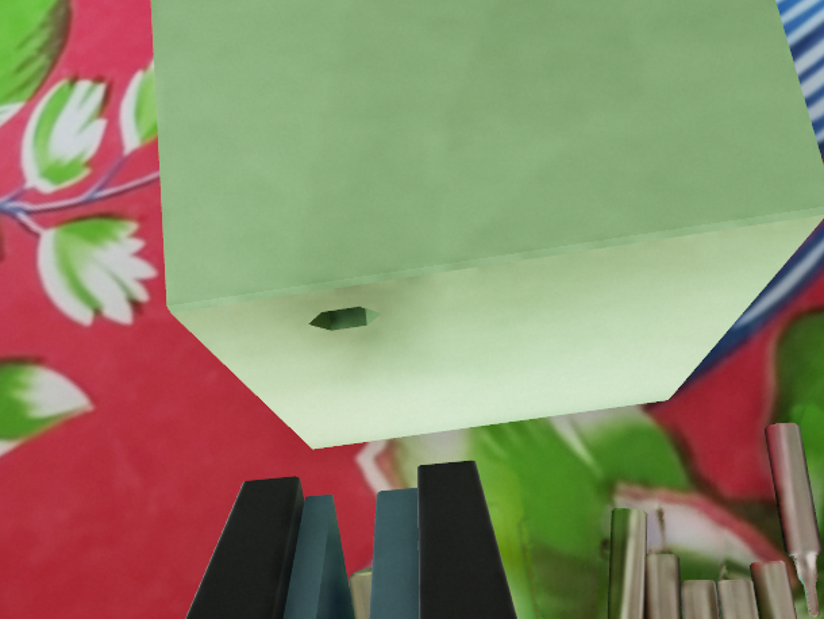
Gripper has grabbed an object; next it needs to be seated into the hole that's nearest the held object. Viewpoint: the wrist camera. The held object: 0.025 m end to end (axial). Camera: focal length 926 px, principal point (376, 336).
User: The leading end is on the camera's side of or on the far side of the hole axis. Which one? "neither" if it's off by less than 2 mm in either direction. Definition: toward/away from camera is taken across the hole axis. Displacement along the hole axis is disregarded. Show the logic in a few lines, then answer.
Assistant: Leading end at (375, 570), hole at (344, 319)
Gap along the axis ≈ 20.9 mm
Pushed straight in, it lands at (348, 334)
Its miss has a component of 15.7 px away from the camera
Scale that way ≈ 3.52 px/mm
Offset = 15.7 / 3.52 = 4.5 mm
Answer: Far side

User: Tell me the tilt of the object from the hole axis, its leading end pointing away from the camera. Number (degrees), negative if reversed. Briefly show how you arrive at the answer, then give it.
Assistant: If it were straight, the object would be seen about 87° from end-on
It's seen about 100° from end-on
Its back end leans 100 - 87 = 13° away from the camera, so its leading end points towards the camera
Answer: -13
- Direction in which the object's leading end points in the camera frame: [-0.14, -0.99, 0.06]
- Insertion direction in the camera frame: [-0.12, -0.95, 0.30]
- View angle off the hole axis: 71 deg
